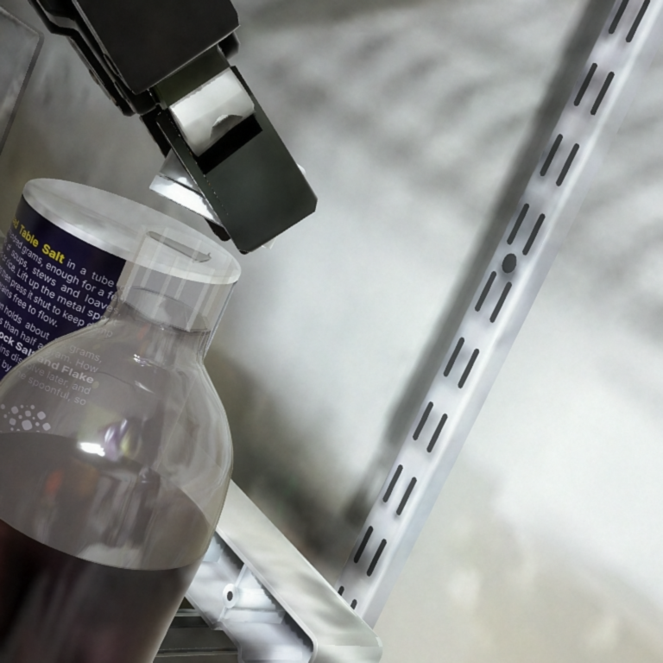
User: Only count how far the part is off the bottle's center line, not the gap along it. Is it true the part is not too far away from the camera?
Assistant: Yes
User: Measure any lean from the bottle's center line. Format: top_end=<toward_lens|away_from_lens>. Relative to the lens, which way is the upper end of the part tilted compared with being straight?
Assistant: top_end=away_from_lens
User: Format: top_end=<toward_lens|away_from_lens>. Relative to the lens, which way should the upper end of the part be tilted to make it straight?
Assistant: top_end=toward_lens
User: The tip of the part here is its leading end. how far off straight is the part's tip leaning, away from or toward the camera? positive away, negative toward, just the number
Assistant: -14.0°
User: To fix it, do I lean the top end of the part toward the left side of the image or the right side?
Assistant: Left side
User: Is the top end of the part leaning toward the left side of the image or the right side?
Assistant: Right side
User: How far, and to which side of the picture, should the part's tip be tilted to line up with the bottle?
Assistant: 3.7° to the right
